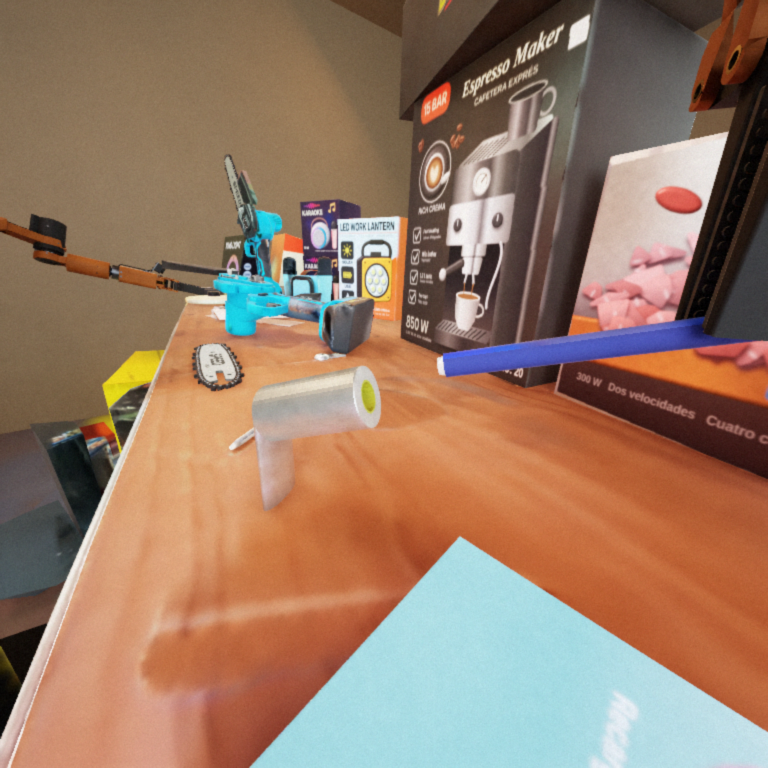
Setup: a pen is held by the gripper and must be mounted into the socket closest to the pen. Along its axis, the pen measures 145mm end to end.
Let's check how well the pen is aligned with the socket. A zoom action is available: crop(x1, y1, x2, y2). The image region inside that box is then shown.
crop(290, 210, 550, 470)
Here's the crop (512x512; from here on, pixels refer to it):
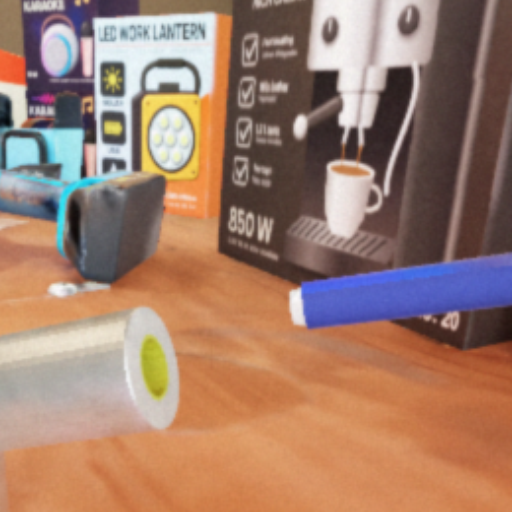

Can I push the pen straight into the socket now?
No. Swing the pen's tail end 3° up in the image, pivoting on its leading end. Shift the pen 7 mm down in the image and 2 mm away from the camera. Then guide it straight in.
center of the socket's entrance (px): [154, 367]
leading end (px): [292, 307]
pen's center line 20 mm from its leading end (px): [396, 294]
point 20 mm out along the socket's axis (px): [240, 353]
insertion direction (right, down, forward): [-0.92, 0.17, 0.35]
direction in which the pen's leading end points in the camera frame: [-0.93, 0.11, 0.34]
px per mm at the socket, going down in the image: 4.5
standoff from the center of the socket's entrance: 33 mm
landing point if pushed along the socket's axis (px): [144, 335]
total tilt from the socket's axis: 3°
